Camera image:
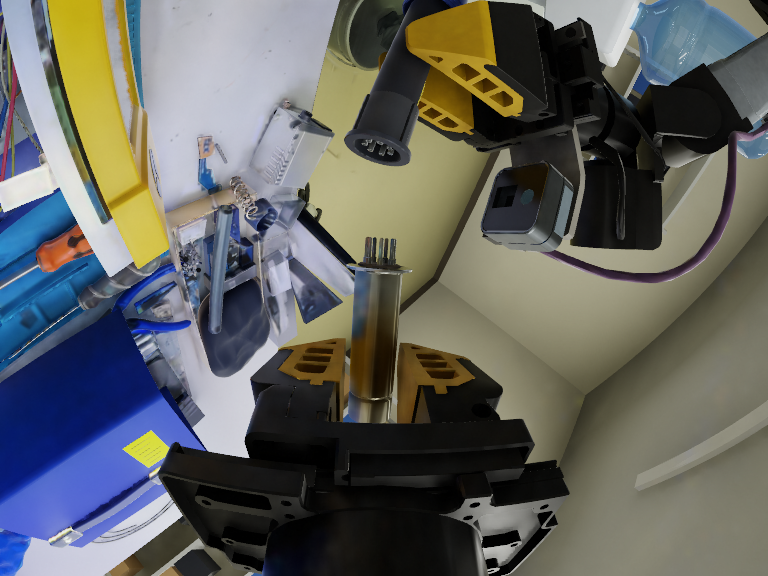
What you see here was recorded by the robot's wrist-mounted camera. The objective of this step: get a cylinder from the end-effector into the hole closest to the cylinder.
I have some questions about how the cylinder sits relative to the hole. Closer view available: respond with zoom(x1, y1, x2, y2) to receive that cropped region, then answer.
zoom(250, 90, 530, 370)
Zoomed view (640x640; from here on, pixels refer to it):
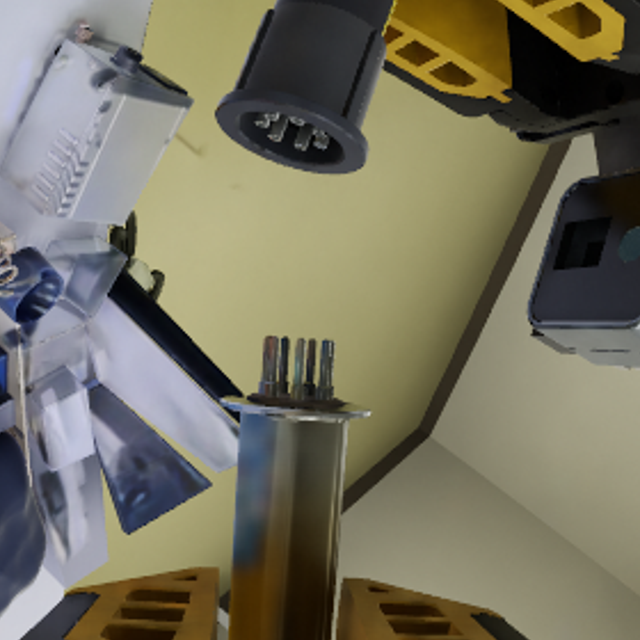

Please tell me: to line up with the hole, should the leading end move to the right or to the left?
left

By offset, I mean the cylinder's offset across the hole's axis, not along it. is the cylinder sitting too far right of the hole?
yes

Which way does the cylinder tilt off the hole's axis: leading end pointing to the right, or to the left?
left

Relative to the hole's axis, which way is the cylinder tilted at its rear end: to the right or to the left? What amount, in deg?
15° right

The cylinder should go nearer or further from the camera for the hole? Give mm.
Nearer, 7.2 mm.

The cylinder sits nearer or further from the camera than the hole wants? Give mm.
Further, 7.2 mm.

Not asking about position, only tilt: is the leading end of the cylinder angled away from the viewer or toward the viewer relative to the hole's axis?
toward
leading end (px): (300, 337)
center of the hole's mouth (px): (289, 139)
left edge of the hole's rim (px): (236, 122)
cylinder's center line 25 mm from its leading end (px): (291, 467)
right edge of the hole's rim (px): (342, 157)
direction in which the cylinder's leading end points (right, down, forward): [0.07, -0.99, -0.14]
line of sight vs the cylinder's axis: 90°
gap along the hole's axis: 34.5 mm
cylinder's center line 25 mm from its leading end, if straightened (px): (258, 462)
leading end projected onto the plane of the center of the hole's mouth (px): (354, 176)
